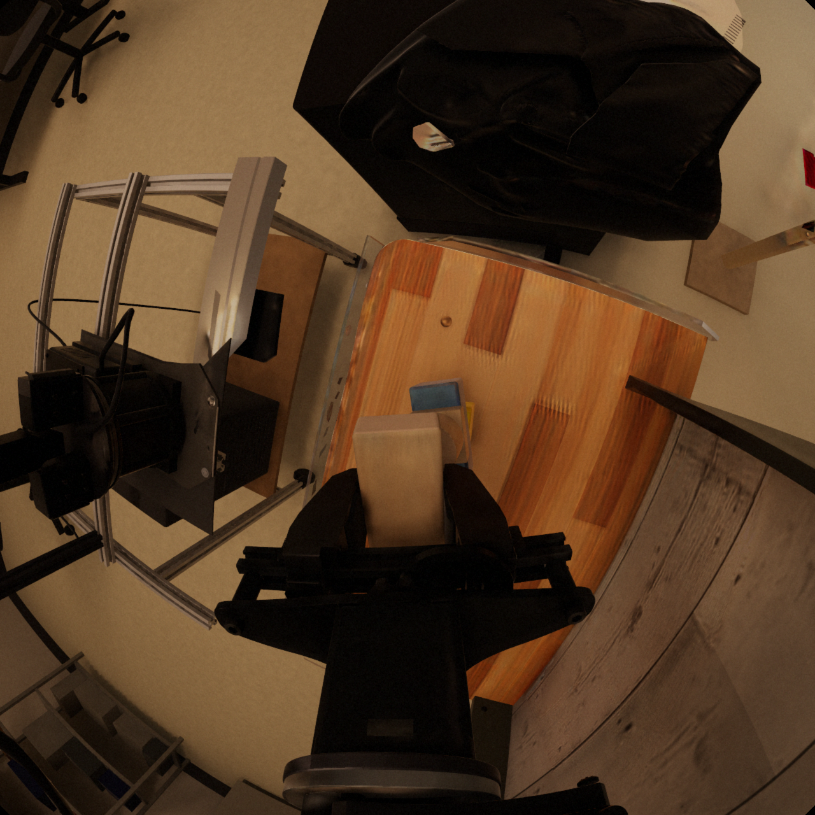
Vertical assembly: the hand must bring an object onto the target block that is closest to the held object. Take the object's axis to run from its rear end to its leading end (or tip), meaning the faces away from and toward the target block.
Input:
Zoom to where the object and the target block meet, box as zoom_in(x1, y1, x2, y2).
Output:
zoom_in(280, 350, 510, 580)
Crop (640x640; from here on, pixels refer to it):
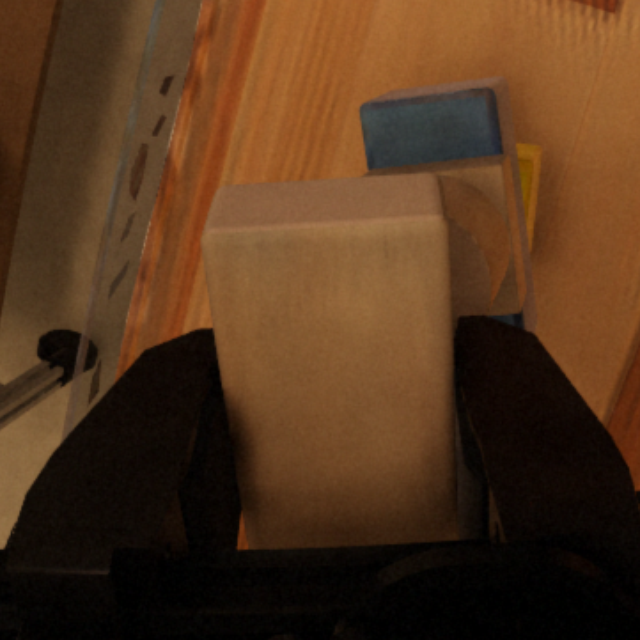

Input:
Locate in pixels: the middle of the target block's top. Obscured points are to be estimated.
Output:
(407, 285)

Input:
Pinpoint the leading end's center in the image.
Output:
(344, 379)

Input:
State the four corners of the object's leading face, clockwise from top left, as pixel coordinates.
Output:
(213, 181), (440, 167), (453, 538), (265, 547)

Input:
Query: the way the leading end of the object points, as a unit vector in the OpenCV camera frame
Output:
[0.00, -0.37, 0.93]

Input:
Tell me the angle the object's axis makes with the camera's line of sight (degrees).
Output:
33.2

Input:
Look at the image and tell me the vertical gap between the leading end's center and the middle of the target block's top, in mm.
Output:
40.4

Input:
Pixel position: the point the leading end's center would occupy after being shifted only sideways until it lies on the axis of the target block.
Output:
(349, 362)

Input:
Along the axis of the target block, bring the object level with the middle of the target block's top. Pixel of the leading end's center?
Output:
(403, 299)

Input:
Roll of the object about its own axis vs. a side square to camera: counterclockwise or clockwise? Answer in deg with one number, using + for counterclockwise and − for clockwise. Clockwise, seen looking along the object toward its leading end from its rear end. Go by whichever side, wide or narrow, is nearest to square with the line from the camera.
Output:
5.3

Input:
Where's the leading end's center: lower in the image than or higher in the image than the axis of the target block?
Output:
lower

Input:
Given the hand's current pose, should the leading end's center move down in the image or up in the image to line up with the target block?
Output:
up

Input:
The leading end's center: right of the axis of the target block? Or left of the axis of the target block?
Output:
left

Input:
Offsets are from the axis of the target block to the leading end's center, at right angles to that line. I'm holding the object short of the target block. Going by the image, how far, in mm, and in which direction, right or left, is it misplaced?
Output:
0.7 mm, left

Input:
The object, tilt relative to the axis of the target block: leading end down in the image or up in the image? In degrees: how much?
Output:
12.6° up

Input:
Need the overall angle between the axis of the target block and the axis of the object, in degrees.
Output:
18.7
